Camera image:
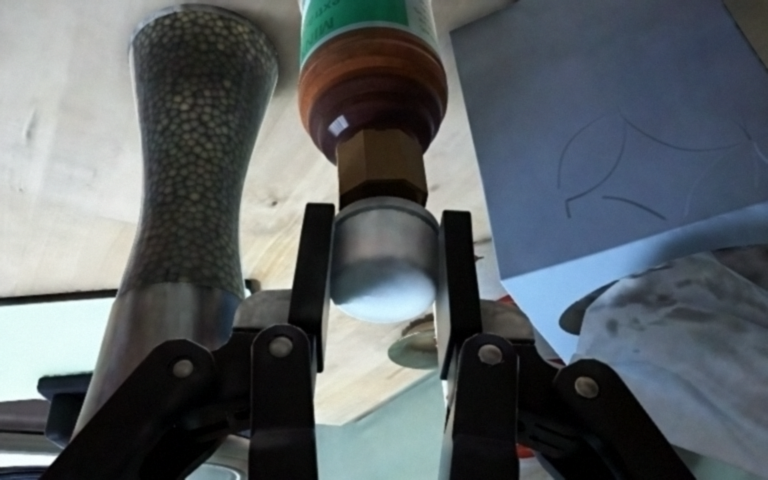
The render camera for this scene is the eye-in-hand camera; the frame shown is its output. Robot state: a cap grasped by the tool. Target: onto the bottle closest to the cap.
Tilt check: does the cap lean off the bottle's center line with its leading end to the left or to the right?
right
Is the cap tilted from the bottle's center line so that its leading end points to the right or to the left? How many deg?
4.9° right
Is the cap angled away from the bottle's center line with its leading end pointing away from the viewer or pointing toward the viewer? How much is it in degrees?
10.1° away
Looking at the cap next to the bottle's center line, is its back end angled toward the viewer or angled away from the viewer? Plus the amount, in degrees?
10.1° toward
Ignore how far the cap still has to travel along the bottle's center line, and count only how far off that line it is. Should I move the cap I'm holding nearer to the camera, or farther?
I should move it nearer.
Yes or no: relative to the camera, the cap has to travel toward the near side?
Yes
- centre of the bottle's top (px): (383, 205)
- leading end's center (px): (384, 235)
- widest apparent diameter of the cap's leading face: 112 px
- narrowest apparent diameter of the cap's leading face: 75 px
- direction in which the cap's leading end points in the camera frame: [0.02, -0.75, 0.66]
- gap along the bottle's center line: 5.1 mm
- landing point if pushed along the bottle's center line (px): (383, 219)
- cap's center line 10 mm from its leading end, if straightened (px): (387, 268)
